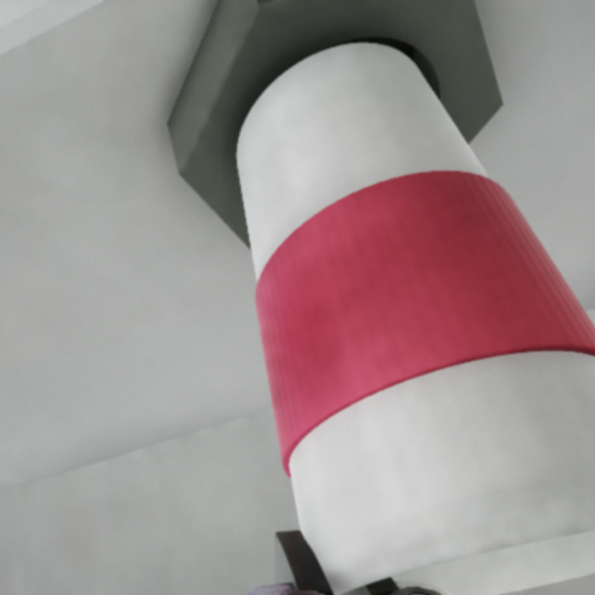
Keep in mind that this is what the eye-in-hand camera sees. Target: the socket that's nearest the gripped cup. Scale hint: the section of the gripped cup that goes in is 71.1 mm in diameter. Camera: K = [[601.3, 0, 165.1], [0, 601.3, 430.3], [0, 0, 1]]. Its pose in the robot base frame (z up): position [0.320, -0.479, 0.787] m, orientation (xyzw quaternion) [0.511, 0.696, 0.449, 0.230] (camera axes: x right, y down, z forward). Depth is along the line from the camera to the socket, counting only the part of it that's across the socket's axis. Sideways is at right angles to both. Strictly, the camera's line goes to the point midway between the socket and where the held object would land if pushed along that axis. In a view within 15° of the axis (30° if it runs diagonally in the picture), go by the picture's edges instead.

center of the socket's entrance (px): (339, 140)
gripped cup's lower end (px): (328, 135)
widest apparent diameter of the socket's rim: 220 px
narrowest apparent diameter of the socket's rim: 153 px
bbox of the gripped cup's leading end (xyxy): [236, 41, 424, 207]
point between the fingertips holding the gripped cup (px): (315, 562)
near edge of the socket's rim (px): (304, 60)
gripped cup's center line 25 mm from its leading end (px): (346, 185)
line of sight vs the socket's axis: 41.0°
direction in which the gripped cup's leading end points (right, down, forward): [-0.14, -0.89, 0.43]
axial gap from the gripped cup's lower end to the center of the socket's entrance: 3.4 mm
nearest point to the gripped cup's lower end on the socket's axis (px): (341, 146)
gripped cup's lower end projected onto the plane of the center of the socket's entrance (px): (325, 130)
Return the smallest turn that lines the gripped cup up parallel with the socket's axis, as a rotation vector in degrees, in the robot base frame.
[1, -4, 0]
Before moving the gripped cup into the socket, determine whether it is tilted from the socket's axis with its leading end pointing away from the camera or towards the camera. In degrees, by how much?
3.4° towards
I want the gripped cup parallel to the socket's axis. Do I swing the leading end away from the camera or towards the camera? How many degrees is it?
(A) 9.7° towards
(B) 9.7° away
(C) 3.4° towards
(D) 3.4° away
D
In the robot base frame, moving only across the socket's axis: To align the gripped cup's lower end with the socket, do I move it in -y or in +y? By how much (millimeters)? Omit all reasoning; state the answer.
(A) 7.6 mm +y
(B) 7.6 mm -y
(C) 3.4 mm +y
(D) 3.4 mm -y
A
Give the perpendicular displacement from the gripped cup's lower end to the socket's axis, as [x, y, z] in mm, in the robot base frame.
[2.1, 7.6, 0.0]
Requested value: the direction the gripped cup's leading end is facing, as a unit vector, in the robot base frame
[-0.07, -0.03, -1.00]
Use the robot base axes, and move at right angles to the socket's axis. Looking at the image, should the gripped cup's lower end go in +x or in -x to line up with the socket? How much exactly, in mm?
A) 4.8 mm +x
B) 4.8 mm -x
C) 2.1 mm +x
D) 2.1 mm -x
C
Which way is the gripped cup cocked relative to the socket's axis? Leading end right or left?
right
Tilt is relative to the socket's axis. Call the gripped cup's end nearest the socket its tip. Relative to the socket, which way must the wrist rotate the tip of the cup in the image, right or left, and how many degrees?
Left, 2.4 degrees
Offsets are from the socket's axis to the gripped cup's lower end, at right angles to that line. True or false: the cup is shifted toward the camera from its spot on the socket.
True
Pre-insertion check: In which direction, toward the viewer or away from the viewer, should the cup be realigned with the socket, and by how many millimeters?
Away from the viewer, 7.4 mm
